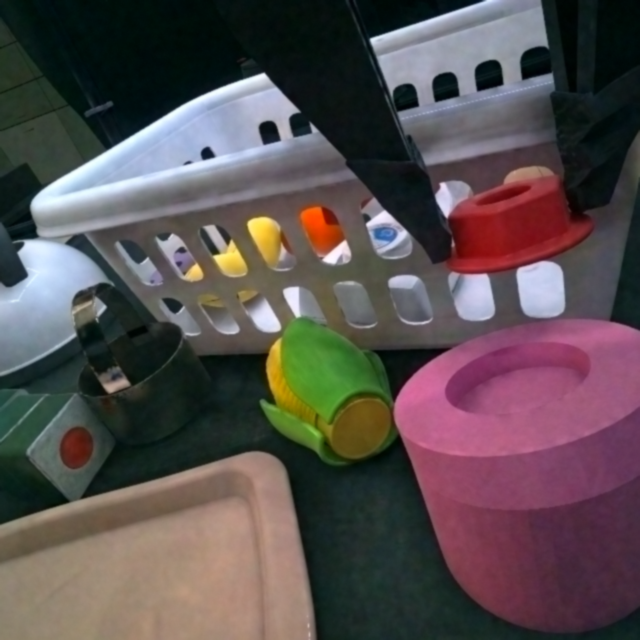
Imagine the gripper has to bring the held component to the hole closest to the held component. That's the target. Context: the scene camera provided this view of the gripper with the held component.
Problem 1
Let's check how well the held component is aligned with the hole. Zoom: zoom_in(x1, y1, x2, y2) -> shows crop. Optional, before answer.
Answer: zoom_in(310, 160, 640, 490)
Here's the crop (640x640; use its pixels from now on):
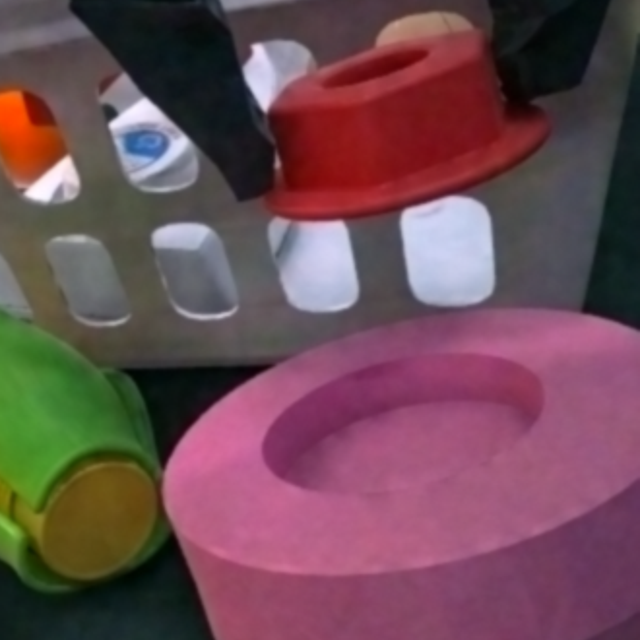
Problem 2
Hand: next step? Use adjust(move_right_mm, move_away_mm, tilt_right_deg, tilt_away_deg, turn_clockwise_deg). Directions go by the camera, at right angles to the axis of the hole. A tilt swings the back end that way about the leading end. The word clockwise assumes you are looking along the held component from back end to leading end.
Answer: adjust(-9.5, -6.0, -2, 3, 0)
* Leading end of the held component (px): (398, 166)
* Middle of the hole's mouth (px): (394, 417)
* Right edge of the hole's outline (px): (541, 382)
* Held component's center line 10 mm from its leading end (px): (379, 90)
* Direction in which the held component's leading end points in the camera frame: [0.36, 0.88, 0.31]
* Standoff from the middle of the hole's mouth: 30.5 mm
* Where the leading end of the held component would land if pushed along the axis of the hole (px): (463, 379)
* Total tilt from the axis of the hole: 3.9 degrees
